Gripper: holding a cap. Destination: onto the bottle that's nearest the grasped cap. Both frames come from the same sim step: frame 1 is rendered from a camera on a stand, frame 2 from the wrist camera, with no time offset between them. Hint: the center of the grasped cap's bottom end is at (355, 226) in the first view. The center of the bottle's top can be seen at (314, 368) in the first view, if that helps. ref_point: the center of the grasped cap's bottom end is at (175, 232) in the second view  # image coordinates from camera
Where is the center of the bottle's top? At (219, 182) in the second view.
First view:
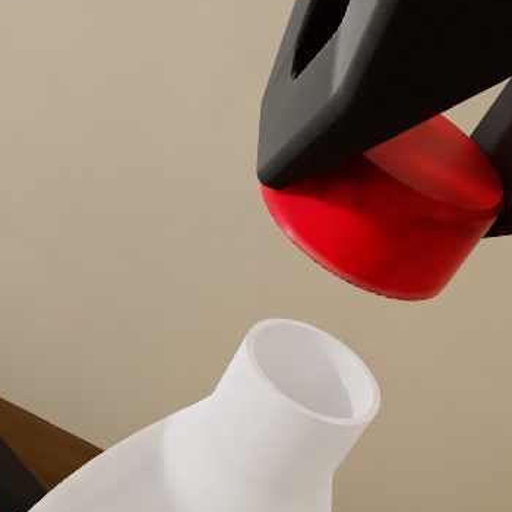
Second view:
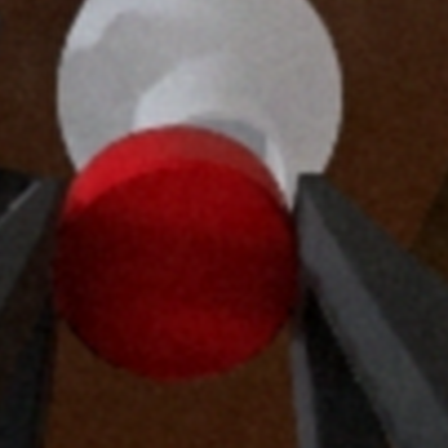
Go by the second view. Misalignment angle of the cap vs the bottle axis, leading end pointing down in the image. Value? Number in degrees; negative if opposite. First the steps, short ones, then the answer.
Leading end at (175, 232)
10 mm back along its center line: (176, 261)
If it were straight, that would be at (176, 256)
The difference has a component of 5.0 px down in the image
At about 7.33 px/mm, that's 5.0 / 7.33 = 0.7 mm
Its rear end leans asin(0.7 / 10) = 4° that way, so its leading end points up in the image
Answer: -4
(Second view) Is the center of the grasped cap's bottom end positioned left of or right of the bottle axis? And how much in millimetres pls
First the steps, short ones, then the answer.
Leading end at (175, 232), bottle at (219, 182)
Gap along the axis ≈ 26.5 mm
Pushed straight on, it lands at (174, 184)
Its miss has a component of 45.1 px left
Scale that way ≈ 6.09 px/mm
Offset = 45.1 / 6.09 = 7.4 mm
Answer: left, 7.4 mm
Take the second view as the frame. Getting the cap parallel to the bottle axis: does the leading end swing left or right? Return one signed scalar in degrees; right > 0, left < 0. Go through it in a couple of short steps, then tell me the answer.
Leading end at (175, 232)
10 mm back along its center line: (176, 261)
If it were straight, that would be at (176, 256)
The difference has a component of 0.6 px right
At about 8.01 px/mm, that's 0.6 / 8.01 = 0.1 mm
Its rear end leans asin(0.1 / 10) = 1° that way, so its leading end points left
Answer: 1
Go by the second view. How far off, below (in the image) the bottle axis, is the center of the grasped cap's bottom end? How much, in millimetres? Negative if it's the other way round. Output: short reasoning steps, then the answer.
Leading end at (175, 232), bottle at (219, 182)
Gap along the axis ≈ 26.5 mm
Pushed straight on, it lands at (174, 184)
Its miss has a component of 1.5 px down in the image
Scale that way ≈ 5.78 px/mm
Offset = 1.5 / 5.78 = 0.3 mm
Answer: 0.3
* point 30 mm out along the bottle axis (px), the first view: (409, 220)
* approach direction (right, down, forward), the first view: [-0.43, 0.70, 0.57]
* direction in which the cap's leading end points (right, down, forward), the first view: [-0.45, 0.65, 0.61]
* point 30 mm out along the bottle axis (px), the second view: (231, 238)
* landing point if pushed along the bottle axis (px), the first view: (274, 359)
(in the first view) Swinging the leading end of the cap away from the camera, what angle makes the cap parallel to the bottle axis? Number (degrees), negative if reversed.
-3
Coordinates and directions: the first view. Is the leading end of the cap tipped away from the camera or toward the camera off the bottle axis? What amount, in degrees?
away, 3°
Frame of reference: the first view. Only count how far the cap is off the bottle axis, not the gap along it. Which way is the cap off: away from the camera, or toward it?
toward
